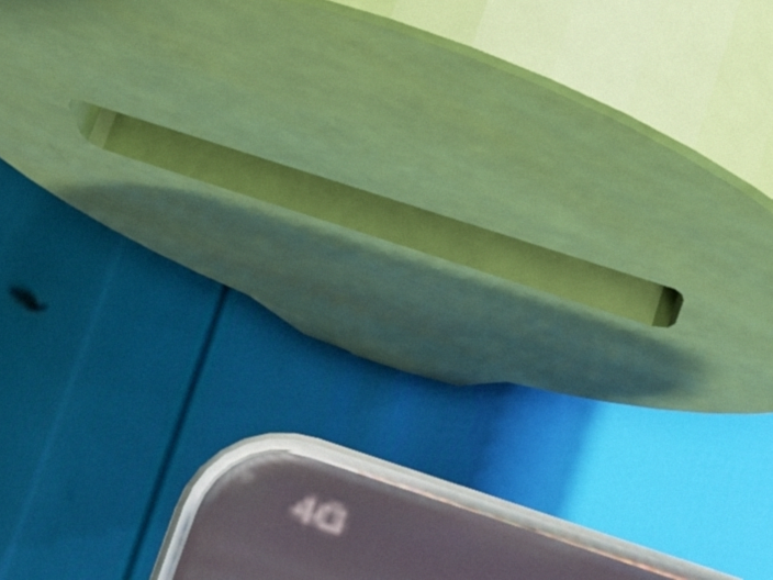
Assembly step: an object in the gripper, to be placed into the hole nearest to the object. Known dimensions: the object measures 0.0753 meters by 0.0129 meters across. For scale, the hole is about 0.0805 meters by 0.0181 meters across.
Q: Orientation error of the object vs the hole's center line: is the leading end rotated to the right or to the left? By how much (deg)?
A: left, 1 degree
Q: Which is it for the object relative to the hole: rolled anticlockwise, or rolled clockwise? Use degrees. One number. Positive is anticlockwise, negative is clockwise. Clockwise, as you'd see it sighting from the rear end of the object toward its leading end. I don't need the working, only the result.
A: 0
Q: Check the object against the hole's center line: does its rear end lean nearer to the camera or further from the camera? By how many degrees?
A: nearer, 1 degree
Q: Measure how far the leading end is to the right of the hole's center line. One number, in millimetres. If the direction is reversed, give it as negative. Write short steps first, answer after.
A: Leading end at [528, 515], hole at [365, 213]
Gap along the axis ≈ 32.7 mm
Pushed straight in, it lands at [612, 253]
Its miss has a component of 246.2 px to the right
Scale that way ≈ 8.32 px/mm
Offset = 246.2 / 8.32 = 29.6 mm
Answer: 29.6
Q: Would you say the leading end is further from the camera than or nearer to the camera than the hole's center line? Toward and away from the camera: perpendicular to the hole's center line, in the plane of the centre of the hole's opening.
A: nearer
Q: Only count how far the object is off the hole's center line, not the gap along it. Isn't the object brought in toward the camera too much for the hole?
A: Yes
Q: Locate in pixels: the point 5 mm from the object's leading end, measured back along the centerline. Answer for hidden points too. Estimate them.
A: [516, 557]
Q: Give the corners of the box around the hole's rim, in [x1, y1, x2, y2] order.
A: [64, 95, 686, 332]
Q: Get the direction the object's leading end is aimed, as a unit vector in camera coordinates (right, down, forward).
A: [0.35, -0.88, 0.33]
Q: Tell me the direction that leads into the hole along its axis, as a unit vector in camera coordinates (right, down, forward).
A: [0.36, -0.88, 0.31]
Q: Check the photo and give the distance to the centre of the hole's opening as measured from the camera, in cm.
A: 29.2 cm
